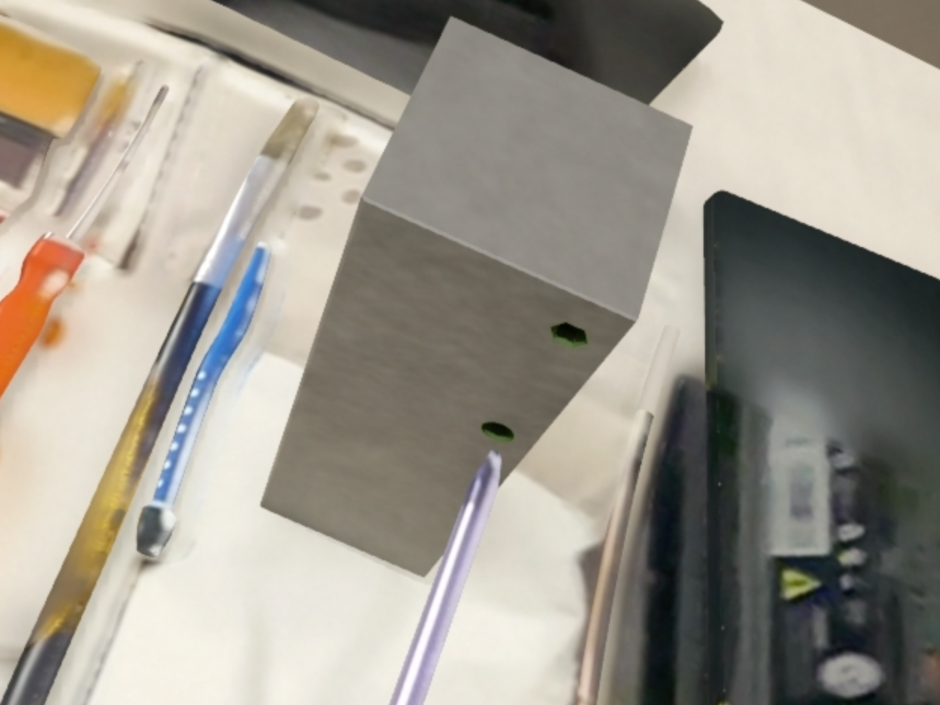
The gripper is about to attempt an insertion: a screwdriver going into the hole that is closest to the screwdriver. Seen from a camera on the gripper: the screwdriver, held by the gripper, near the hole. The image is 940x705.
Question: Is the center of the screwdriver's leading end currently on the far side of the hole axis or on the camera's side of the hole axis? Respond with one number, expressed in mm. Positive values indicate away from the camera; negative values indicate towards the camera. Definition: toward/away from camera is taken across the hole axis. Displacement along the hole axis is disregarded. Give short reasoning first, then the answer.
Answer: Leading end at (496, 453), hole at (497, 431)
Gap along the axis ≈ 4.1 mm
Pushed straight in, it lands at (502, 435)
Its miss has a component of 1.9 px away from the camera
Scale that way ≈ 2.52 px/mm
Offset = 1.9 / 2.52 = 0.8 mm
Answer: 0.8
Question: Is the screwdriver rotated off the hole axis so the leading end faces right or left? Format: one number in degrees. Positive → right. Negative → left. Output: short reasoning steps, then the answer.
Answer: Leading end at (496, 453)
30 mm back along its center line: (445, 595)
If it were straight, that would be at (446, 596)
The difference has a component of 1.5 px left
At about 5.7 px/mm, that's 1.5 / 5.7 = 0.3 mm
Its tail end leans asin(0.3 / 30) = 1° that way, so its leading end points right
Answer: 1
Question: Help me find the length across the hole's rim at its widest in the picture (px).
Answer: 35
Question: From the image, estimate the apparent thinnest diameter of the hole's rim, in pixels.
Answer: 17
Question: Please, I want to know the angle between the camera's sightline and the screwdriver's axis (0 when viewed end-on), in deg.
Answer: 62
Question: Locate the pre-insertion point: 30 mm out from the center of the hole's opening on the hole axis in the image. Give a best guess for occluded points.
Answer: (449, 571)
